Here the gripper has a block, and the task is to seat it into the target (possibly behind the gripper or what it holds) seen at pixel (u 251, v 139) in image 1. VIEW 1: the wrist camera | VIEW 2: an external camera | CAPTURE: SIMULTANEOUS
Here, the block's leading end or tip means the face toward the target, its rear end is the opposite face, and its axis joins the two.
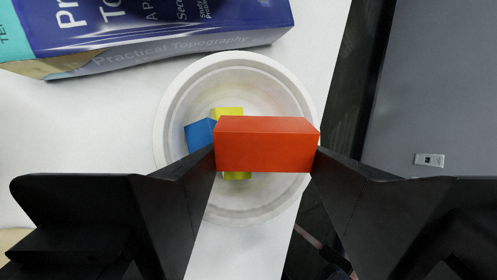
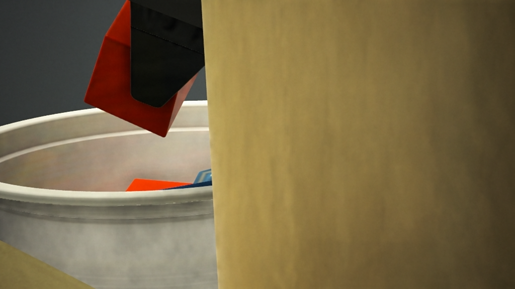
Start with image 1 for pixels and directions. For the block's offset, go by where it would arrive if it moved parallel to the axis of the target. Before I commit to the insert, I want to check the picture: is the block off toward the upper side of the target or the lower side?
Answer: It's off toward the upper side in the picture.

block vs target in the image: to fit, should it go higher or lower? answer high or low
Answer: low

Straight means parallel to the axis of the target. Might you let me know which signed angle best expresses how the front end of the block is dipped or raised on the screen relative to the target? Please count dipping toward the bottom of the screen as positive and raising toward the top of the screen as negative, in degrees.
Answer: -27°

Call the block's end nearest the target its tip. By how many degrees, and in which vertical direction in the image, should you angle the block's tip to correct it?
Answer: 27° down

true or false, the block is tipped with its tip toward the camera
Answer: false

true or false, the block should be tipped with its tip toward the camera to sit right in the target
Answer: true
